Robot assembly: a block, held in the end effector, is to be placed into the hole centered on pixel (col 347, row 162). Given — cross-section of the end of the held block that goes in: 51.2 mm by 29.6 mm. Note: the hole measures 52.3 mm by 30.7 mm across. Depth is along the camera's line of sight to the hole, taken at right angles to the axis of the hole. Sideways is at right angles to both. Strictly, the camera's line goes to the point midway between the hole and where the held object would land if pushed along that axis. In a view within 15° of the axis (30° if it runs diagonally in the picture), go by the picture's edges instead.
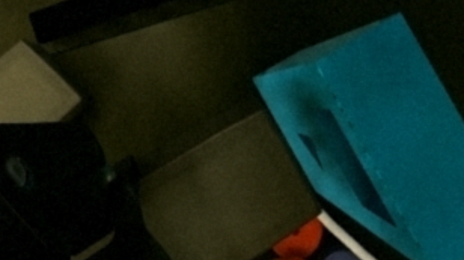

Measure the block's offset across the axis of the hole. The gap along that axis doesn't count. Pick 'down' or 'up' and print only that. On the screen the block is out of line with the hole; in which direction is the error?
up
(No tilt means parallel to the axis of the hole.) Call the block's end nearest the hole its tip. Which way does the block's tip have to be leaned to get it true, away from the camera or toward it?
Away
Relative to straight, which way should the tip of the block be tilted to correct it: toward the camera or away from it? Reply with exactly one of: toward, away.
away
